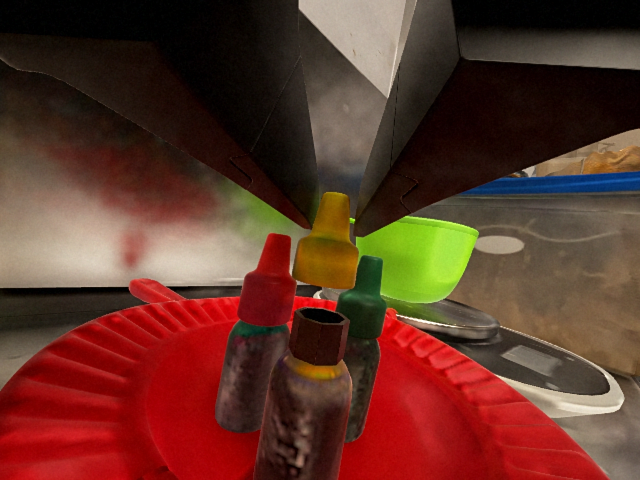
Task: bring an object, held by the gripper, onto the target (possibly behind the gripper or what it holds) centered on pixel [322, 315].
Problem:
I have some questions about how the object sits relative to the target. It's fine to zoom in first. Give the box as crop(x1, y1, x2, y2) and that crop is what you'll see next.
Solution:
crop(250, 150, 450, 350)
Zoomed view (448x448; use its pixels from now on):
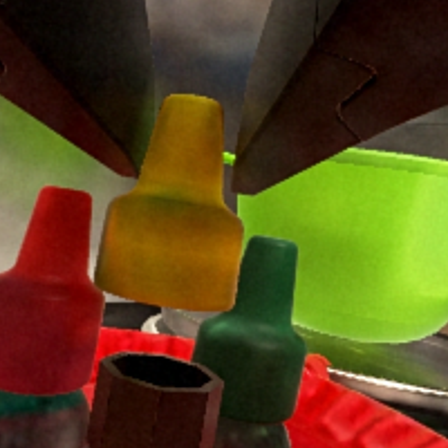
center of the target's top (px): (161, 369)
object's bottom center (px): (162, 298)
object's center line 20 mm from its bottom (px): (183, 167)
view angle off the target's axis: 74°
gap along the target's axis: 0.8 cm
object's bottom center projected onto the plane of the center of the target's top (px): (153, 349)
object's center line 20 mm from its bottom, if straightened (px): (184, 167)
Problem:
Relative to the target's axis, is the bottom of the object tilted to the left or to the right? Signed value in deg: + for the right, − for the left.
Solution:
1
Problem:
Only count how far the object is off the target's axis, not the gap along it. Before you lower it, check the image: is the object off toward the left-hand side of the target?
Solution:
Yes
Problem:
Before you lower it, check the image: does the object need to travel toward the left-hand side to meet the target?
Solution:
No
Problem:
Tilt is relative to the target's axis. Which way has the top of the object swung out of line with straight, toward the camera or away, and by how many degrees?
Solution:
Away from the camera, 2°
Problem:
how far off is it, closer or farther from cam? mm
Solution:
farther, 10 mm
